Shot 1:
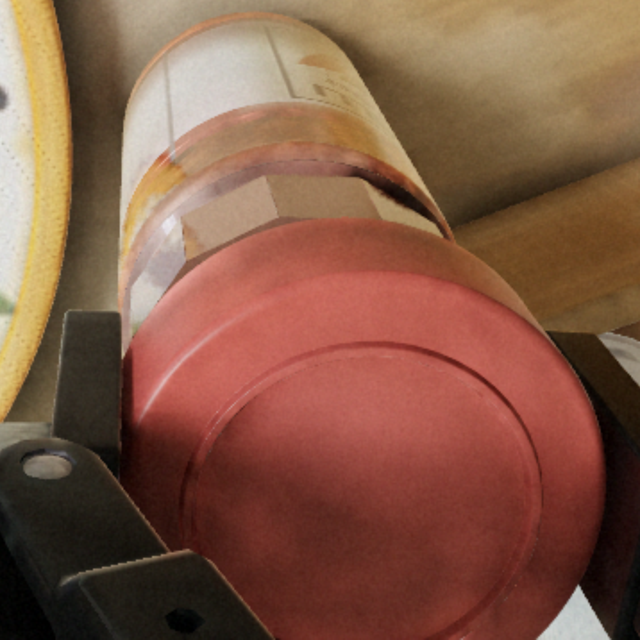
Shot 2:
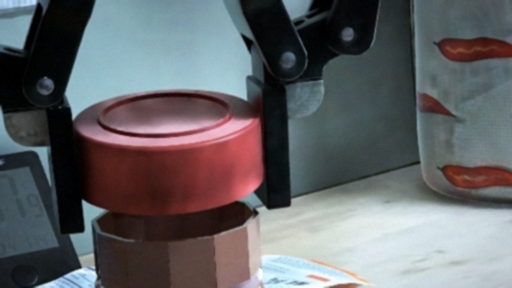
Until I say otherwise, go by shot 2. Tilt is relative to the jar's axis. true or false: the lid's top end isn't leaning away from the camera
true
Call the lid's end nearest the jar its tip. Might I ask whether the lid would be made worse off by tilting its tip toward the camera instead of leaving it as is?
No
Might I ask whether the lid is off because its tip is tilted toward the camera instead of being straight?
No
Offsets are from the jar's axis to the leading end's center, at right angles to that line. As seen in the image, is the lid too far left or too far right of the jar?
Too far left
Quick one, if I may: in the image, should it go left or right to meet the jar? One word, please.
right
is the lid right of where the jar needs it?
no
